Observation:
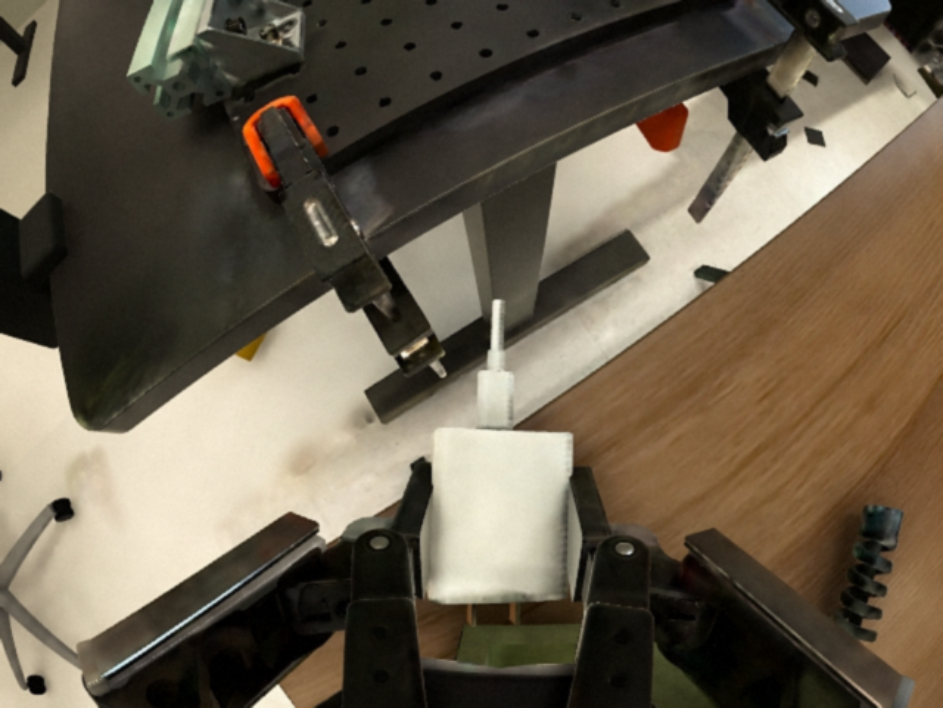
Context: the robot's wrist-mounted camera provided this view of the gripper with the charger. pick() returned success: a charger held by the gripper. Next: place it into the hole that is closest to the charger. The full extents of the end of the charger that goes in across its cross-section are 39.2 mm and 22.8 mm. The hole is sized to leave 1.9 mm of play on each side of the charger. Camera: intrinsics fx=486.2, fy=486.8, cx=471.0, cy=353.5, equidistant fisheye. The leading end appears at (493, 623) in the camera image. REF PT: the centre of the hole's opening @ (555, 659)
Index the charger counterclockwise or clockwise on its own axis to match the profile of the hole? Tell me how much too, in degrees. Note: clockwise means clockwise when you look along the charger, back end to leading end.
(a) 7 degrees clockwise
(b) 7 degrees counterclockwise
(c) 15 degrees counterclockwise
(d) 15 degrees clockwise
d

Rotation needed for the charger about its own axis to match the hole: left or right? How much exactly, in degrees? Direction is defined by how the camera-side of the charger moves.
left, 15 degrees

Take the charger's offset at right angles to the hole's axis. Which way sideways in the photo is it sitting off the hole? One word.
left

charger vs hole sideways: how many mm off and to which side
19 mm, left

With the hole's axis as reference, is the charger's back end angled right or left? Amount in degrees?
right, 1 degree

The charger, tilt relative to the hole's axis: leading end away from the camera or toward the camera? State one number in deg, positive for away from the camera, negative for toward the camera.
-4

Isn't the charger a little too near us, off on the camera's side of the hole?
Yes

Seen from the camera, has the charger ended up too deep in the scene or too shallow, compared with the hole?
Too shallow

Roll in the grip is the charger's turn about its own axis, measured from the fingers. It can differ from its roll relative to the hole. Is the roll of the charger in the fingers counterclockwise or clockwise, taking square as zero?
counterclockwise

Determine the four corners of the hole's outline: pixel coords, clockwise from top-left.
(486, 644), (615, 640), (635, 673), (482, 679)

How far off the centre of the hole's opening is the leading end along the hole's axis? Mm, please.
14 mm

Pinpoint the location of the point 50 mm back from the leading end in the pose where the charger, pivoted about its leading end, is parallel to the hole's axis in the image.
(494, 454)

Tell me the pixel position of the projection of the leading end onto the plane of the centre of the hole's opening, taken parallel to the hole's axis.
(492, 665)

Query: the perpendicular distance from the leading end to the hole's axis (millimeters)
19 mm
